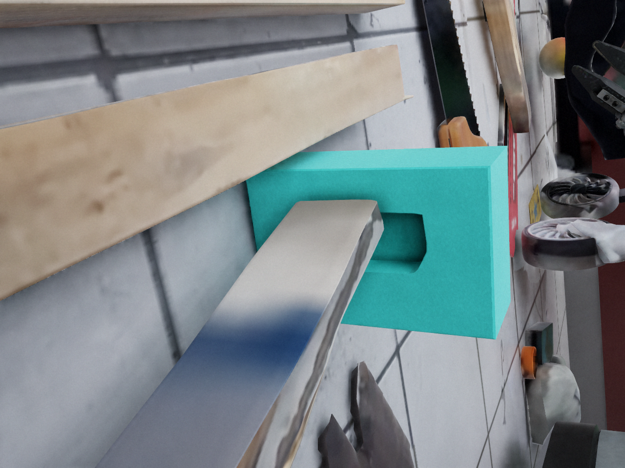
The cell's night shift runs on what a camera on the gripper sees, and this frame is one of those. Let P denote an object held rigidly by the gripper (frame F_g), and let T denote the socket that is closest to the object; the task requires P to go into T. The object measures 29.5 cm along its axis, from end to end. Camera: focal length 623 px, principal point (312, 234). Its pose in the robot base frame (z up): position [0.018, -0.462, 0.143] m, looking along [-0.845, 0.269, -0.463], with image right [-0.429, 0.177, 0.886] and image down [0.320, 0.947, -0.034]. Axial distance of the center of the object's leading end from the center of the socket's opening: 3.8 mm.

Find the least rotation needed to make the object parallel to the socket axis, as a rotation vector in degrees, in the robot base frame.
[0, 2, -15]
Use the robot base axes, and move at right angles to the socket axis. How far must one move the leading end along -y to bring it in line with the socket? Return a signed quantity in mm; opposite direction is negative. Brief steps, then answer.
Move right ≈ 13.8 mm, along [0.00, 0.20, 0.98]
Move toward the bottom of the picture ≈ 6.9 mm, along [0.00, 0.98, -0.20]
y: 13.8 × 0.2 + 6.9 × 0.98 = 9.5 mm
So: -9.5
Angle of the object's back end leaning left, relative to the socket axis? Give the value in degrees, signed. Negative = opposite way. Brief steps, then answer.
Leading end at (340, 222)
50 mm back along its center line: (292, 310)
If it were straight, that would be at (276, 272)
The difference has a component of 13.5 px right
At about 2.95 px/mm, that's 13.5 / 2.95 = 4.6 mm
Its back end leans asin(4.6 / 50) = 5° that way, so its leading end points left
So: -5
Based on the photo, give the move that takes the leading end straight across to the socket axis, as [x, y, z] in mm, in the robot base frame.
[0.0, 9.5, 12.1]
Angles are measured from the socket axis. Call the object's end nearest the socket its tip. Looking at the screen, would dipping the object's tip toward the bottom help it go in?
Yes
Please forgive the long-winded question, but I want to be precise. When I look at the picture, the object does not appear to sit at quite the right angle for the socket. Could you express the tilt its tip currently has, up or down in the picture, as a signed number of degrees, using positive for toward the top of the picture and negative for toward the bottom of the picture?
+15°
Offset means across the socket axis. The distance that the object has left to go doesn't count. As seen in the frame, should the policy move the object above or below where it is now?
Below
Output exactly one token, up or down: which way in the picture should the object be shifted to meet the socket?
down
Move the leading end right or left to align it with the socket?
Right
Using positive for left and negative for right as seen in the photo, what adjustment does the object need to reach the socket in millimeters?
-13.8 mm
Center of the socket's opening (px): (378, 242)
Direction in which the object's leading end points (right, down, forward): [0.33, -0.56, 0.76]
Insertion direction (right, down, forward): [0.43, -0.32, 0.84]
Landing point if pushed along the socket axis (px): (344, 219)
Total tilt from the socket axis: 16 degrees
